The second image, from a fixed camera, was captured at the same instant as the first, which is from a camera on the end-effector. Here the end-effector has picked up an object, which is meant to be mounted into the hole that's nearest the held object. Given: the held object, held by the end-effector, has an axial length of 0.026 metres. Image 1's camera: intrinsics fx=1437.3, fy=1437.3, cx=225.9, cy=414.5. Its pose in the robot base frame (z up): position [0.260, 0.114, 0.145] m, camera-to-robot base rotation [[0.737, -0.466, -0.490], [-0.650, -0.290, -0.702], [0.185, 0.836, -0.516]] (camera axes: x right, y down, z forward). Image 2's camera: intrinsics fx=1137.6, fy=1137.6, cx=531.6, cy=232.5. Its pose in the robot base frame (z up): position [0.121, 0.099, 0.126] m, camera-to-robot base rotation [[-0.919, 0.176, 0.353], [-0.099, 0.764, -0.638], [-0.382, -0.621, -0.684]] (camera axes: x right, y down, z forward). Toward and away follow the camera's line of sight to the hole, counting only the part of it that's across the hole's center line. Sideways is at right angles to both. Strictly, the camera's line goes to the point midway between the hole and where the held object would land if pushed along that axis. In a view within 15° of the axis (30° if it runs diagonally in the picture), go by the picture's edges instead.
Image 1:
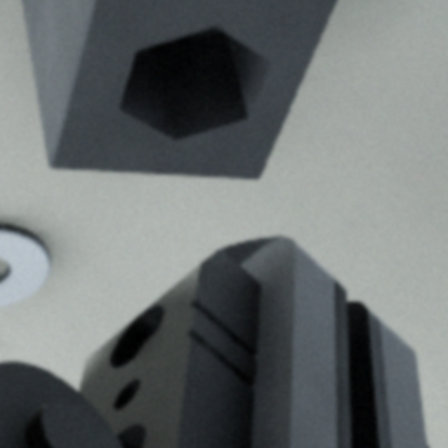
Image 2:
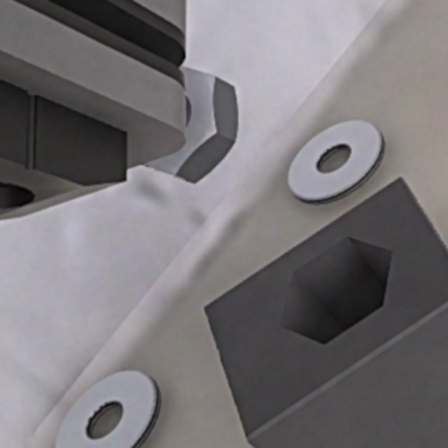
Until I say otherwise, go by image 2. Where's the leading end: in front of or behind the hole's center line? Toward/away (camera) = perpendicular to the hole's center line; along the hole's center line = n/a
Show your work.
Image 2: leading end at (197, 130), hole at (336, 288)
Image 1: leading end at (264, 288), hole at (194, 86)
Let g be the gap along the axis, d the offset away from image 2's camera, and s the offset to the right in image 2
s ≈ -0.3 mm
In image 2 it looks 23.3 mm out along the axis: 0.77 g + 0.64 d = 23.3
In image 1 it looks 2.0 mm across the axis (right is positive): 0.96 d - 0.27 s = 2.0
Solving: g = 28.6 mm, d = 2.0 mm
Answer: behind
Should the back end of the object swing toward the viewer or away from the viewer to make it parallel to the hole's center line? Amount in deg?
15° away
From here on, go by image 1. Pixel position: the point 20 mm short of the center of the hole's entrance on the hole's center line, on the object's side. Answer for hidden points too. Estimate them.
(228, 225)
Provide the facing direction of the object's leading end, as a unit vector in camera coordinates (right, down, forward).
[0.04, -0.62, 0.78]
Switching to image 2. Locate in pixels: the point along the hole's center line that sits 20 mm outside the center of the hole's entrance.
(249, 186)
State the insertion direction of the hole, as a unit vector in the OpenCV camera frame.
[0.38, 0.62, 0.68]
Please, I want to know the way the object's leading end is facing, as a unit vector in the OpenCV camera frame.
[0.45, 0.25, 0.86]
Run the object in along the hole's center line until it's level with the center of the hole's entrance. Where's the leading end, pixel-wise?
(328, 282)
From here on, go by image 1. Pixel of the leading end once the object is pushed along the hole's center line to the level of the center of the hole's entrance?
(212, 83)
